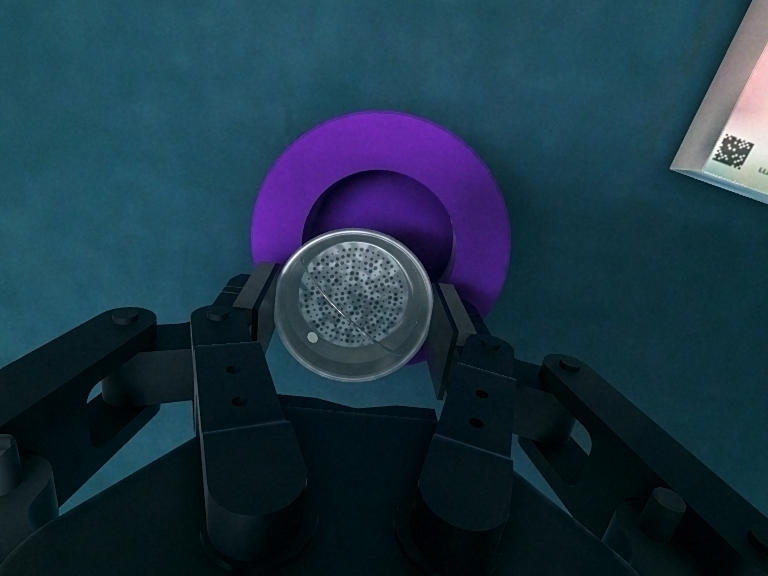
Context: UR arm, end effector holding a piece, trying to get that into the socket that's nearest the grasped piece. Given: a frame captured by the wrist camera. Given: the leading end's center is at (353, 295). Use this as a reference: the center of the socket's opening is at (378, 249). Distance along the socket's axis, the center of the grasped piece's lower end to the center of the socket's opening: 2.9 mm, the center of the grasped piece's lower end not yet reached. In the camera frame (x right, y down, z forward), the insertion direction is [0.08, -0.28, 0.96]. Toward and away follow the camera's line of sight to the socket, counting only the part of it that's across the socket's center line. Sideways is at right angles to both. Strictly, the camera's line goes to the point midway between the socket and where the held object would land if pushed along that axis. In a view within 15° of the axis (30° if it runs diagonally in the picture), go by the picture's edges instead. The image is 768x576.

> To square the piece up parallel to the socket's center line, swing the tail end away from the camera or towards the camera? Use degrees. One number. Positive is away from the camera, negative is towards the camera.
5
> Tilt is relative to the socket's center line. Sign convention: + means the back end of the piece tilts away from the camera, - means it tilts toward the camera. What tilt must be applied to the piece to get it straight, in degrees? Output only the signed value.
+5
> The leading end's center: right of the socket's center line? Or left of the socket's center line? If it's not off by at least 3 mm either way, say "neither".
neither
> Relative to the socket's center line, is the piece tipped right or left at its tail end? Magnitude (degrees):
7 degrees right
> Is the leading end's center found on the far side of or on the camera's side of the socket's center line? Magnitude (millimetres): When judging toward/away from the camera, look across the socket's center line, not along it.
18 mm to the far side
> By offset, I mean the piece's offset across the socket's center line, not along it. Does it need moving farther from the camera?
No.
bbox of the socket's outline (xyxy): [301, 170, 456, 322]
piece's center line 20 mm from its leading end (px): (354, 313)
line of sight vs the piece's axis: 16 degrees
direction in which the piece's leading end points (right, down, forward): [-0.07, -0.26, 0.96]
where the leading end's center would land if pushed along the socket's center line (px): (355, 293)
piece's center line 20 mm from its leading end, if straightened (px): (344, 315)
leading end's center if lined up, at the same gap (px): (377, 251)
